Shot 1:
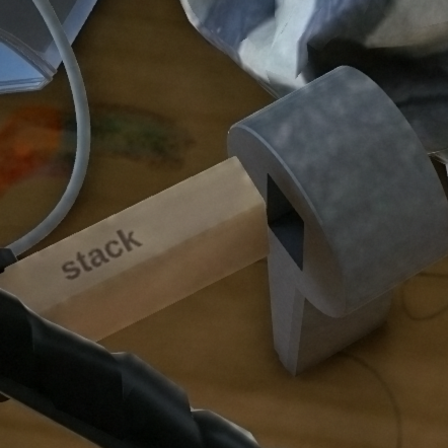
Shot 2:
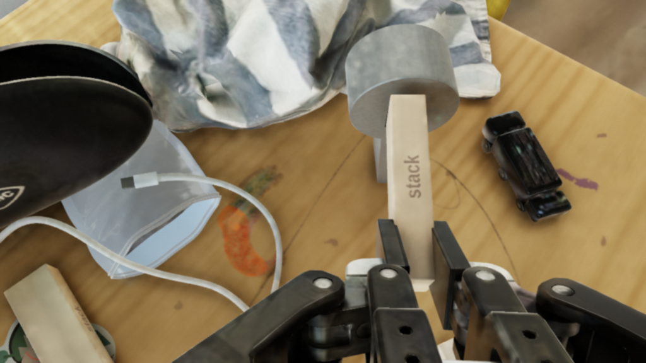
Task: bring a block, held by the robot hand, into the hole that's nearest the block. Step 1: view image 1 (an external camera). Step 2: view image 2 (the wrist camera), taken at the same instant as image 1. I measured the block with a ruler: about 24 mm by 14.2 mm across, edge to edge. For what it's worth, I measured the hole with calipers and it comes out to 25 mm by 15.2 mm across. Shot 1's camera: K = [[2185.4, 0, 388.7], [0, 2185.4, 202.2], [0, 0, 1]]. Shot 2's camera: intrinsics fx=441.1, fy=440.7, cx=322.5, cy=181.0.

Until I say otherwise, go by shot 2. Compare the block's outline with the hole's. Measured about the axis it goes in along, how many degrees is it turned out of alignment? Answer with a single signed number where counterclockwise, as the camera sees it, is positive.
+2 degrees
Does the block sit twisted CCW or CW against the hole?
It sits twisted 2° CCW.
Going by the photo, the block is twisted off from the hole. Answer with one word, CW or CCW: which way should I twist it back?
CW
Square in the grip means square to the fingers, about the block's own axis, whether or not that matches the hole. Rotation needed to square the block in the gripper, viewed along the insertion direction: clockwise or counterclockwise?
Clockwise
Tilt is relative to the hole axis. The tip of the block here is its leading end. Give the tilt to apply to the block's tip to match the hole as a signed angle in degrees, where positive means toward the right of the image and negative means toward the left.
-5°
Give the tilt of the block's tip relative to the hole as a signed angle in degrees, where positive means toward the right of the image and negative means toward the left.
+5°
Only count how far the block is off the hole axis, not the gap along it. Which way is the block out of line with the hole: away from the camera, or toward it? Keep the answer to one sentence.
It is out of line toward the camera.
